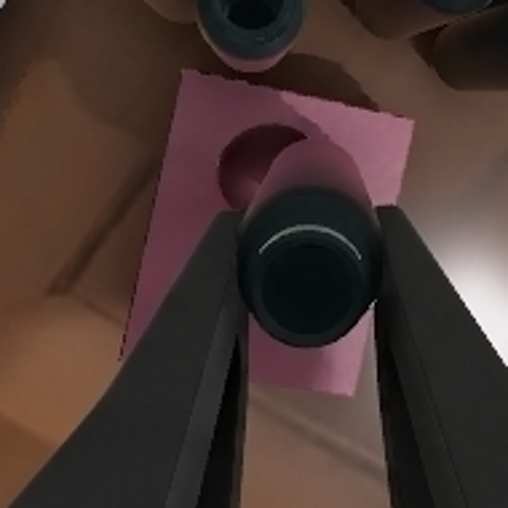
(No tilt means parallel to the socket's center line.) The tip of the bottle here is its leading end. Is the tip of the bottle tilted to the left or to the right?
The tip is tilted to the right.
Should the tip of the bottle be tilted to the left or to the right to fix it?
The tip should be tilted to the left.
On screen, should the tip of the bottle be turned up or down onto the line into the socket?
down
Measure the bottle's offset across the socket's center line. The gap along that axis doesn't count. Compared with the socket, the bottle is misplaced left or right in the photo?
Right
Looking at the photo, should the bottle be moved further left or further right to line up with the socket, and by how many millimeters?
Further left, 8.3 mm
